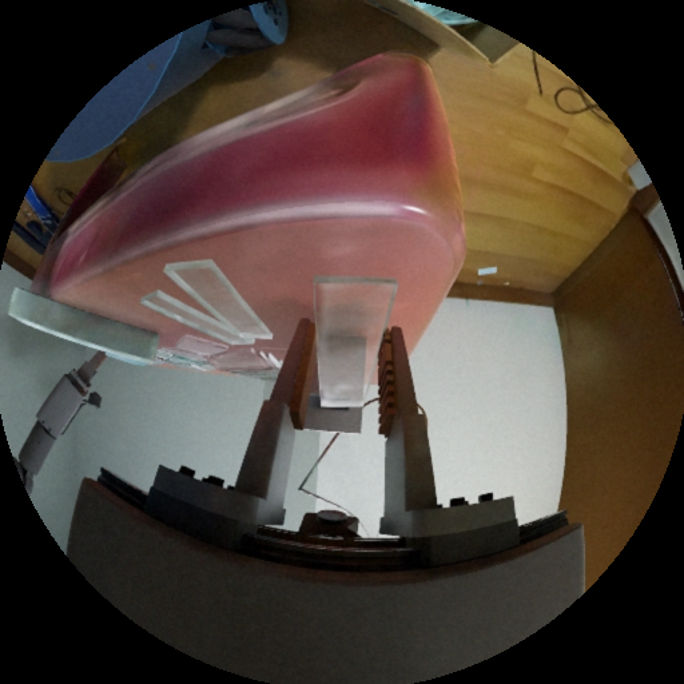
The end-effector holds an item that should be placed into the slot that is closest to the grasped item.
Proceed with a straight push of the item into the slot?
Not yet. Tilt the item's back end 3.2° to the left and 21.6° toward the bottom of the picture, pivoting on its leading end. Twist it 5.3° clockwise, as seen from its back end. Move the item 11 mm to the left. Then push it straight in.
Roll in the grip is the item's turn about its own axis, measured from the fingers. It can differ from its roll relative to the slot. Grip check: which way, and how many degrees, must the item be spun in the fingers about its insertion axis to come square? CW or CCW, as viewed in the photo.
CW 6.0°
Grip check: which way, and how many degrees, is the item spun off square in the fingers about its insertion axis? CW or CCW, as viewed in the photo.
CCW 6.0°
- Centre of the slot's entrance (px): (324, 401)
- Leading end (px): (342, 404)
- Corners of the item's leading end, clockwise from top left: (321, 401), (362, 401), (363, 406), (321, 406)
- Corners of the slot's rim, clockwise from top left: (300, 392), (350, 396), (349, 410), (299, 406)
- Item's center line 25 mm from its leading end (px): (344, 385)
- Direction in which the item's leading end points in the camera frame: [-0.04, 0.62, 0.78]
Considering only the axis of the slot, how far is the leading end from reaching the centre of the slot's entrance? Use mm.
Can't tell exactly from nearly end-on: roughly 0 to 9 mm. A look from the side would settle it.
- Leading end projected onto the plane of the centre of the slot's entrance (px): (342, 404)
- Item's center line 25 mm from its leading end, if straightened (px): (341, 402)
